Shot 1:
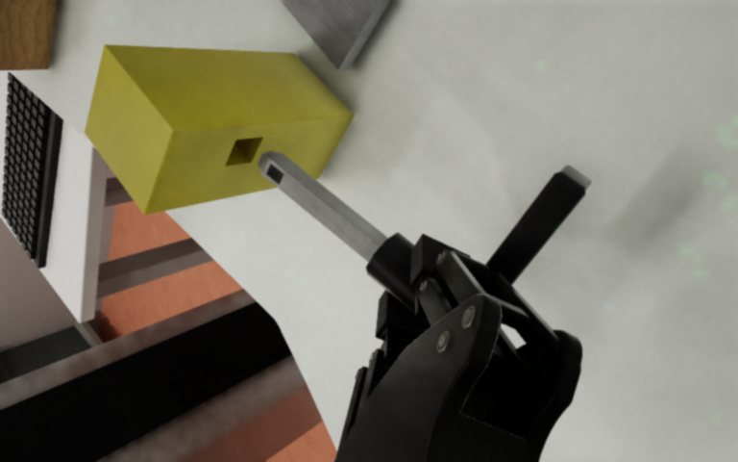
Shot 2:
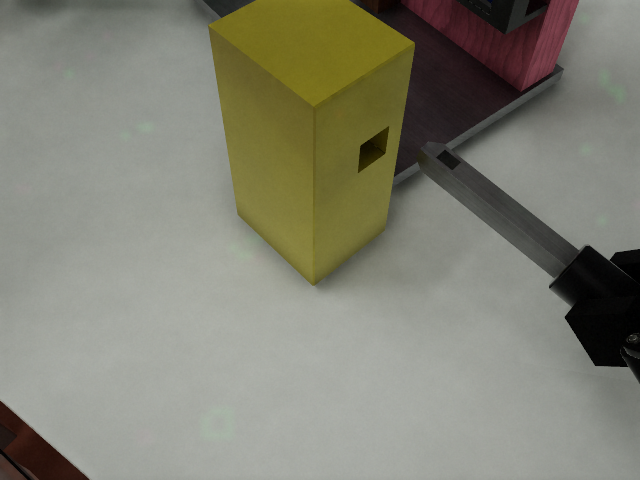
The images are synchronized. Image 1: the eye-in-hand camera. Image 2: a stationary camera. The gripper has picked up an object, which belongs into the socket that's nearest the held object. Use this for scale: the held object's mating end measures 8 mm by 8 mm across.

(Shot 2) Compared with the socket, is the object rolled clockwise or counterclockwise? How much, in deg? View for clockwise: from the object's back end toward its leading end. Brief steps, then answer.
Across its leading end, its midline runs from (416, 154) to (427, 144)
Matched to the socket, that would run from (416, 154) to (428, 144)
So it's rolled about 2° clockwise
=> clockwise, 2°

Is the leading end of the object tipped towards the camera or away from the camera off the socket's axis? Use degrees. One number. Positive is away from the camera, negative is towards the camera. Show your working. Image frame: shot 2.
If it were straight, the object would be seen about 68° from end-on
It's seen about 77° from end-on
Its back end leans 77 - 68 = 9° away from the camera, so its leading end points towards the camera
=> -9

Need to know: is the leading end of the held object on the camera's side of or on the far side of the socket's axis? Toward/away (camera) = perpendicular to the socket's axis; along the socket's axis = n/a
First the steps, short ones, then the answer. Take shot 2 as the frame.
Shot 2: leading end at (422, 149), socket at (373, 149)
Shot 1: leading end at (263, 157), socket at (244, 151)
Let g be the gap along the axis, d the offset away from shot 2's camera, and s the offset downward in shot 2
s ≈ -9.5 mm
In shot 2 it looks 12.6 mm out along the axis: 0.9 g + 0.44 d + 0.01 s = 12.6
In shot 1 it looks 4.2 mm across the axis (right is positive): 0.98 d - 0.19 s = 4.2
Solving: g = 12.9 mm, d = 2.4 mm
=> far side

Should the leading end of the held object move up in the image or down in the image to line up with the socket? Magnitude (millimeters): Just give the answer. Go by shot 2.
down, 9.5 mm

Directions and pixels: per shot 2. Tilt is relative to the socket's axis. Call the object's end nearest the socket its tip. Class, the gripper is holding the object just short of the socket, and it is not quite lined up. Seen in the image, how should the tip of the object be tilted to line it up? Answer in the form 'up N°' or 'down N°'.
down 2°
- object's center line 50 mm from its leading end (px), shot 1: (365, 239)
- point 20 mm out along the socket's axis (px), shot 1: (273, 186)
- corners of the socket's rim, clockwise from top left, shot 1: (236, 139), (263, 136), (251, 162), (224, 166)
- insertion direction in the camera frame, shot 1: [-0.63, -0.70, 0.32]
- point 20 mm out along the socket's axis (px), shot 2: (418, 184)
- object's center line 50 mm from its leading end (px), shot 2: (547, 249)
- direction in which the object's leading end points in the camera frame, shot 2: [-0.72, -0.64, 0.25]
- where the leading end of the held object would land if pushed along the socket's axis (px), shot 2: (393, 128)
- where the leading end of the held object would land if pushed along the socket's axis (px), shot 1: (244, 134)

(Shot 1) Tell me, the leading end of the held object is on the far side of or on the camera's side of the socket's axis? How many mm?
camera's side, 8.8 mm

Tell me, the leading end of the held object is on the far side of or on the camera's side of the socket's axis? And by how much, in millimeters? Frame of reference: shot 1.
camera's side, 8.8 mm
